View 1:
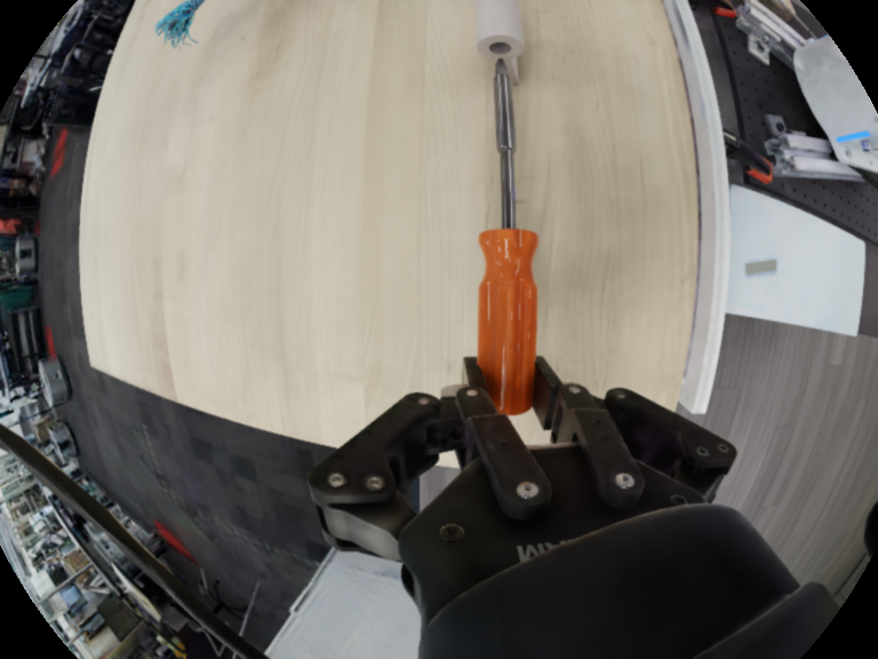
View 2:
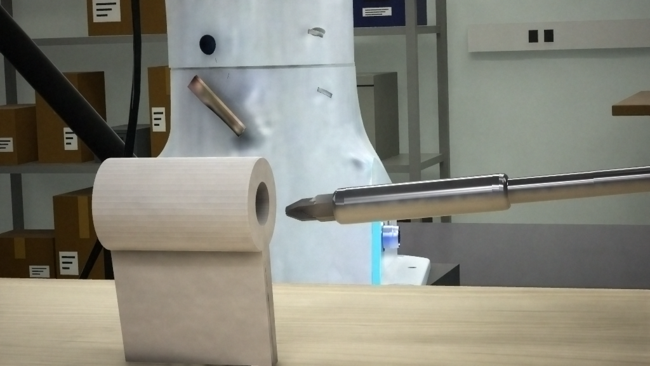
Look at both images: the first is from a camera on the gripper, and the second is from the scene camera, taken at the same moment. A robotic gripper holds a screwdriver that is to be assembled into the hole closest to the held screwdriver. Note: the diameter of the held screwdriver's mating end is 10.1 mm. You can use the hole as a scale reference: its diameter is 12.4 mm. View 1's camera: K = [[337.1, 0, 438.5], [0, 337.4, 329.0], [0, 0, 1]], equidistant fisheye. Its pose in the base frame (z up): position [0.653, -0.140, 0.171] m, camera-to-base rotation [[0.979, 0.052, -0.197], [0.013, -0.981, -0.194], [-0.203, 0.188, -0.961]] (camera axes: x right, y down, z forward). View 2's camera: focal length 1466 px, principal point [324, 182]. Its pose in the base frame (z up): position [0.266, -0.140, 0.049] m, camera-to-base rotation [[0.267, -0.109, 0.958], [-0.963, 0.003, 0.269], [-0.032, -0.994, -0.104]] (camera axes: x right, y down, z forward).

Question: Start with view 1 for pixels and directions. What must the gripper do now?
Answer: Swing the screwdriver's tail end 5° away from the camera, pivoting on its leading end. Move the screwdriver 2 mm towards the camera. Then push it straight in.
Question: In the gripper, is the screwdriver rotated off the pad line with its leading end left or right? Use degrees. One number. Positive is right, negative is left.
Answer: -1
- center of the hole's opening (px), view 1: [500, 48]
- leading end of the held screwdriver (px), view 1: [500, 59]
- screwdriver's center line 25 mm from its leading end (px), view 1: [503, 93]
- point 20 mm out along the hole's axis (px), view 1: [501, 75]
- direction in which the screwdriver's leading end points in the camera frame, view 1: [0.01, -0.99, -0.11]
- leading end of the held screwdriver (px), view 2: [286, 211]
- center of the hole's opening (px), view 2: [262, 204]
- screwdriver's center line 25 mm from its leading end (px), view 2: [374, 203]
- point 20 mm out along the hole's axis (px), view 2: [331, 204]
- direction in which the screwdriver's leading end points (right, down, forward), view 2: [-0.96, 0.09, 0.25]
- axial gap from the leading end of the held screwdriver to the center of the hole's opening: 7 mm
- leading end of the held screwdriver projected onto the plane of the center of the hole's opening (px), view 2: [262, 211]
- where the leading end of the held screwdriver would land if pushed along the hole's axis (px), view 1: [499, 50]
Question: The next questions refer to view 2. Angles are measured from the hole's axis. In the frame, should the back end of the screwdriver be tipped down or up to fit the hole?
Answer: down
